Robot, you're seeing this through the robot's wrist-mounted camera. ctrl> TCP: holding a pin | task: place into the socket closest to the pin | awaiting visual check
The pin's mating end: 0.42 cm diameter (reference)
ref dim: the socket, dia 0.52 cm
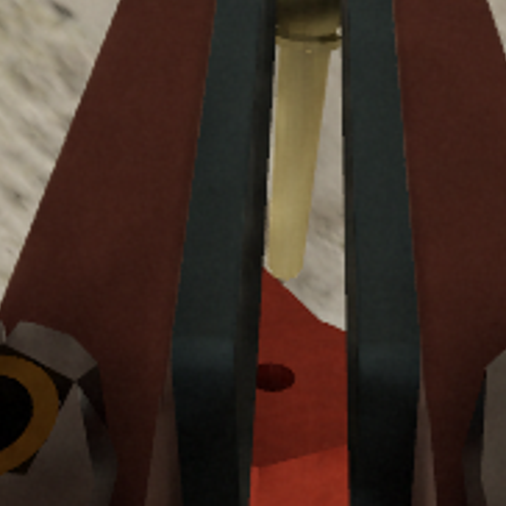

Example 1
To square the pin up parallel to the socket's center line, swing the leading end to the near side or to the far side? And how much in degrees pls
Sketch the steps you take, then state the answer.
If it were straight, the pin would be seen about 60° from end-on
It's seen about 67° from end-on
Its tail end leans 67 - 60 = 7° to the far side, so its leading end points to the near side
=> 7 degrees to the far side
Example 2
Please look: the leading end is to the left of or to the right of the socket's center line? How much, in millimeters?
0.4 mm right
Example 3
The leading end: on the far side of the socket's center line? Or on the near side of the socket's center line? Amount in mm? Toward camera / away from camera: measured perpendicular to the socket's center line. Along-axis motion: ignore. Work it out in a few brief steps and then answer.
Leading end at (284, 274), socket at (270, 377)
Gap along the axis ≈ 15.5 mm
Pushed straight in, it lands at (271, 412)
Its miss has a component of 35.3 px to the near side
Scale that way ≈ 5.86 px/mm
Offset = 35.3 / 5.86 = 6.0 mm
=> 6.0 mm to the near side
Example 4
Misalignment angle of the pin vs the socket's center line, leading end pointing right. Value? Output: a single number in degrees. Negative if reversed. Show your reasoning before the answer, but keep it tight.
Leading end at (284, 274)
20 mm back along its center line: (302, 74)
If it were straight, that would be at (301, 81)
The difference has a component of 0.7 px right
At about 10.7 px/mm, that's 0.7 / 10.7 = 0.1 mm
Its tail end leans asin(0.1 / 20) = 0° that way
=> 0
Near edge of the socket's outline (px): (269, 391)
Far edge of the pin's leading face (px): (284, 267)
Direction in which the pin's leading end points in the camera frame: [-0.09, 0.98, 0.16]
